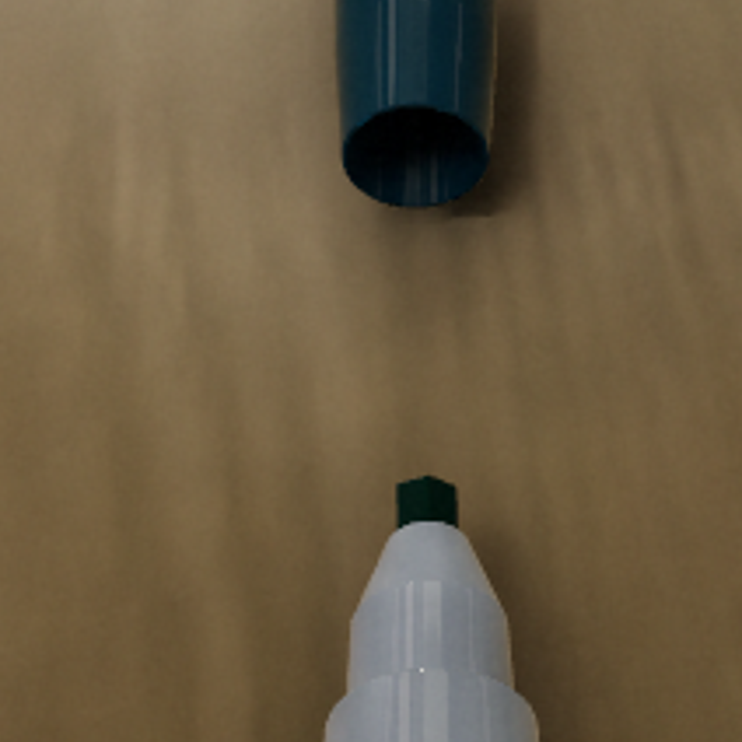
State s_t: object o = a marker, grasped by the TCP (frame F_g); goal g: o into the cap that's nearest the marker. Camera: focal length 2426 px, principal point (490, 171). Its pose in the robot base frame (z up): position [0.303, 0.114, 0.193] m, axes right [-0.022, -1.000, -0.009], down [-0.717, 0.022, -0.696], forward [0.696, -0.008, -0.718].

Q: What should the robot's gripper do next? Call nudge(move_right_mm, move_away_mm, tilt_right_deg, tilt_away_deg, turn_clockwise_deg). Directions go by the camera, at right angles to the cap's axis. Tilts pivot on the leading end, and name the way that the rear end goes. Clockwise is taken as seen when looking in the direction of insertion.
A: nudge(-0.4, 3.1, -1, 3, 0)
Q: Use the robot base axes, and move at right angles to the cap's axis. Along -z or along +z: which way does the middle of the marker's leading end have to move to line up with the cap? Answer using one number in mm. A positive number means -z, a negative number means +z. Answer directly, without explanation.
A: 3
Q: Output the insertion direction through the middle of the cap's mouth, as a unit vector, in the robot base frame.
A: [1.00, 0.00, -0.01]
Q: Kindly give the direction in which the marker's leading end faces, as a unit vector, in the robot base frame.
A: [1.00, 0.01, -0.05]
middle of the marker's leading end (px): (420, 478)
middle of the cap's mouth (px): (415, 157)
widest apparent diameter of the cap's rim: 138 px
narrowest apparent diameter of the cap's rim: 98 px
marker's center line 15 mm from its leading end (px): (422, 630)
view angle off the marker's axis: 50 deg
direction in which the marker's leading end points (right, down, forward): [-0.03, -0.68, 0.73]
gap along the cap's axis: 40 mm
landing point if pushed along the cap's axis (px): (419, 133)
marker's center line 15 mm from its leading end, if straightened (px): (420, 635)
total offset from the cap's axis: 3 mm
